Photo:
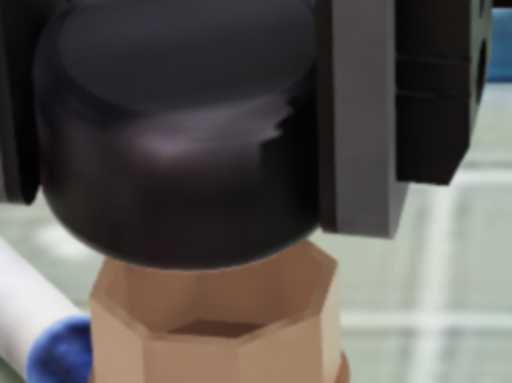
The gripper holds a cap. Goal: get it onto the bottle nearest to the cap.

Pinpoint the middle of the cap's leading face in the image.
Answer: (194, 190)

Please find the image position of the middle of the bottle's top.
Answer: (212, 278)

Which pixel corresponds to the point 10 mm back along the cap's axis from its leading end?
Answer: (191, 105)

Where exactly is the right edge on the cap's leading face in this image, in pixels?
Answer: (345, 184)

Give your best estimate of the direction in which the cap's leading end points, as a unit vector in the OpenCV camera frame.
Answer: [0.02, 0.80, 0.60]

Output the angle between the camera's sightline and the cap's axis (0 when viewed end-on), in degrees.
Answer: 55

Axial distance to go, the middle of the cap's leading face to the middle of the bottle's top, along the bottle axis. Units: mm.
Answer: 7 mm

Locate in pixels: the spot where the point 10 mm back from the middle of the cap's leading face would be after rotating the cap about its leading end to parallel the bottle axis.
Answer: (189, 102)

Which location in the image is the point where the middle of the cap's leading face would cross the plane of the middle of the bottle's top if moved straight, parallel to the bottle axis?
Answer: (198, 253)

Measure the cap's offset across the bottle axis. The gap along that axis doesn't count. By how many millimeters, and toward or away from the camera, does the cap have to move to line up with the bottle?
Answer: 5 mm toward the camera.

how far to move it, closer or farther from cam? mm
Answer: closer, 5 mm

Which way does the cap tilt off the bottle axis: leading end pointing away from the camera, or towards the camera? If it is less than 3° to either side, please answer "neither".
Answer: Away

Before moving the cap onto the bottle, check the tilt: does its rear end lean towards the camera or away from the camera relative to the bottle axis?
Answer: Towards

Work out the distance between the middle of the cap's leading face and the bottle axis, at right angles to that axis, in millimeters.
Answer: 5
